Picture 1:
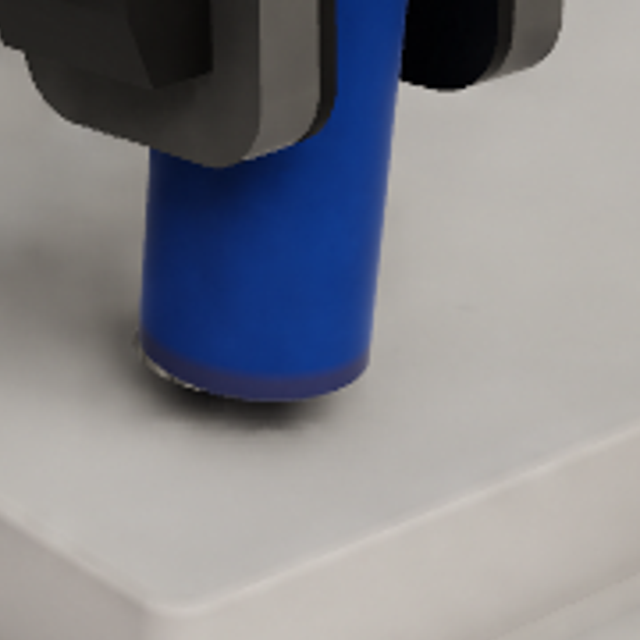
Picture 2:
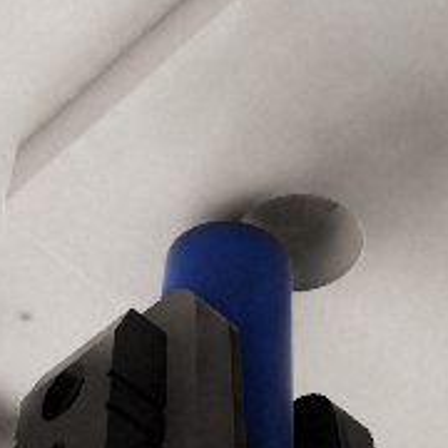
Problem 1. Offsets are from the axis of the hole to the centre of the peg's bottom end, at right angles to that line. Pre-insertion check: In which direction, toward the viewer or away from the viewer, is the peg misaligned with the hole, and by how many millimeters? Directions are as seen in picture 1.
Toward the viewer, 9.1 mm
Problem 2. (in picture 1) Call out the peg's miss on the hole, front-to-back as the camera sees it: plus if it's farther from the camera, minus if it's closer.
-9.1 mm
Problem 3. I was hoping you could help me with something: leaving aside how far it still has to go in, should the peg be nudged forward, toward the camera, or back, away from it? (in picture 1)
back
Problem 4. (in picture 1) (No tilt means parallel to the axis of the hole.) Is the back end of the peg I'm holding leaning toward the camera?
Yes.
